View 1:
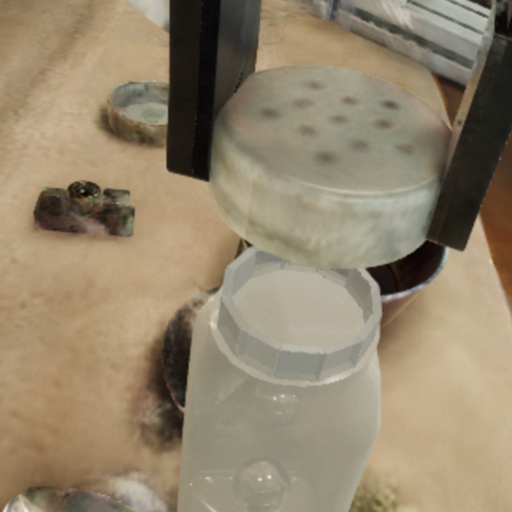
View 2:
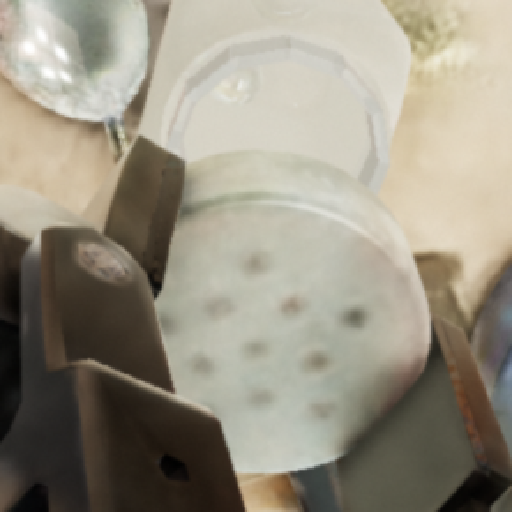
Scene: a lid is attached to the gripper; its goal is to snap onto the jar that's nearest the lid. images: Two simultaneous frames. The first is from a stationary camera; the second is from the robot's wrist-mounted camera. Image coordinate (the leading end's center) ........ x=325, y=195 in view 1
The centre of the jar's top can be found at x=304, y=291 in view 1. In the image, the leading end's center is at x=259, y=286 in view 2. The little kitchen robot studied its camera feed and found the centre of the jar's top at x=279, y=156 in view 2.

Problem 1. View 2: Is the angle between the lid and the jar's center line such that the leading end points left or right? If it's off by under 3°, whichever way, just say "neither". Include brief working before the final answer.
Leading end at x=259, y=286
10 mm back along its center line: x=260, y=323
If it were straight, that would be at x=261, y=322
The difference has a component of 2.0 px left
At about 8.09 px/mm, that's 2.0 / 8.09 = 0.2 mm
Its back end leans asin(0.2 / 10) = 1° that way, so its leading end points right
Answer: neither

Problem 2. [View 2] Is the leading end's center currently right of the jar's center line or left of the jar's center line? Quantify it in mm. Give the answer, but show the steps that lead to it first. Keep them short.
Leading end at x=259, y=286, jar at x=279, y=156
Gap along the axis ≈ 31.9 mm
Pushed straight on, it lands at x=253, y=197
Its miss has a component of 29.3 px left
Scale that way ≈ 6.34 px/mm
Offset = 29.3 / 6.34 = 4.6 mm
Answer: Left, 4.6 mm

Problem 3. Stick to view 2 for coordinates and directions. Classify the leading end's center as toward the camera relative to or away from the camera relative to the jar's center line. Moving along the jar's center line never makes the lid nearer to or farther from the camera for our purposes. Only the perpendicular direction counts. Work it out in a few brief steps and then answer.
View 2: leading end at x=259, y=286, jar at x=279, y=156
View 1: leading end at x=325, y=195, jar at x=304, y=291
Let g be the gap along the axis, d the offset away from view 2's camera, and s the offset to the right in view 2
s ≈ -4.6 mm
In view 2 it looks 16.8 mm out along the axis: 0.34 g + 0.94 d + 0.04 s = 16.8
In view 1 it looks 17.6 mm out along the axis: 0.72 g - 0.57 d + 0.39 s = 17.6
Solving: g = 32.1 mm, d = 6.5 mm
Answer: Away
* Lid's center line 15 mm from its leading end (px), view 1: x=340, y=124
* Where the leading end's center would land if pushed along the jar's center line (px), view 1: x=296, y=316
